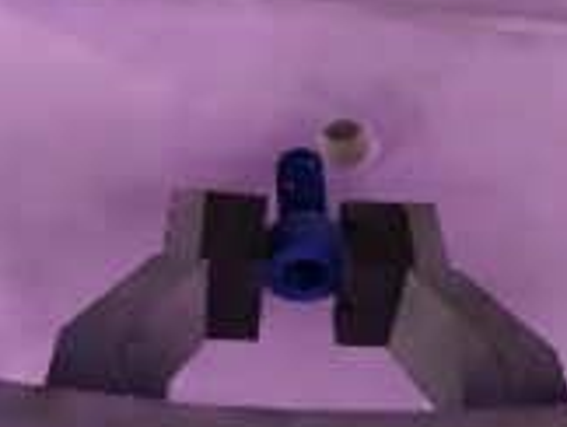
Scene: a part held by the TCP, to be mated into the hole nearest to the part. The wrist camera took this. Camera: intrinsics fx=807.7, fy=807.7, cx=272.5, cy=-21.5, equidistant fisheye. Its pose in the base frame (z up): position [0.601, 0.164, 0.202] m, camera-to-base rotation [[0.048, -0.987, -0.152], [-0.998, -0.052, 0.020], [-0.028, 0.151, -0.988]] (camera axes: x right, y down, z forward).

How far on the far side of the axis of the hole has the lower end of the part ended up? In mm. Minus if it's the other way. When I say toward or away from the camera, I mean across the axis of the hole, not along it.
2.6

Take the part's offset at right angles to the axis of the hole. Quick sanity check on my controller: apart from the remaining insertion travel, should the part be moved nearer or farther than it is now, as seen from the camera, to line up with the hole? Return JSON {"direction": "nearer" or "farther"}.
{"direction": "nearer"}

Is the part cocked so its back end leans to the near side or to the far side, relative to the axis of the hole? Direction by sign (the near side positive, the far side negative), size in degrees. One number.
-15.8

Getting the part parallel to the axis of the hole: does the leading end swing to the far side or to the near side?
Far side

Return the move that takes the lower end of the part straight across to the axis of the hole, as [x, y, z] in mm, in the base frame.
[3.8, -7.9, 0.0]

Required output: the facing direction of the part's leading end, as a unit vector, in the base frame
[0.27, 0.03, -0.96]

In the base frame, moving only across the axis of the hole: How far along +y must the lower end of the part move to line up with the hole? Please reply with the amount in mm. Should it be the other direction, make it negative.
-7.9
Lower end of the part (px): (299, 164)
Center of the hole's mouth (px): (345, 143)
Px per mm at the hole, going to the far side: 5.3
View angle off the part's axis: 37.6 degrees
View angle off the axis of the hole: 20.7 degrees
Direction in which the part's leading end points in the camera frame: [0.01, -0.41, 0.91]
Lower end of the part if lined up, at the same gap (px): (345, 146)
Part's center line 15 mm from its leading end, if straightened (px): (299, 199)
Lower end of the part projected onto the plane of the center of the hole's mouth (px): (299, 161)
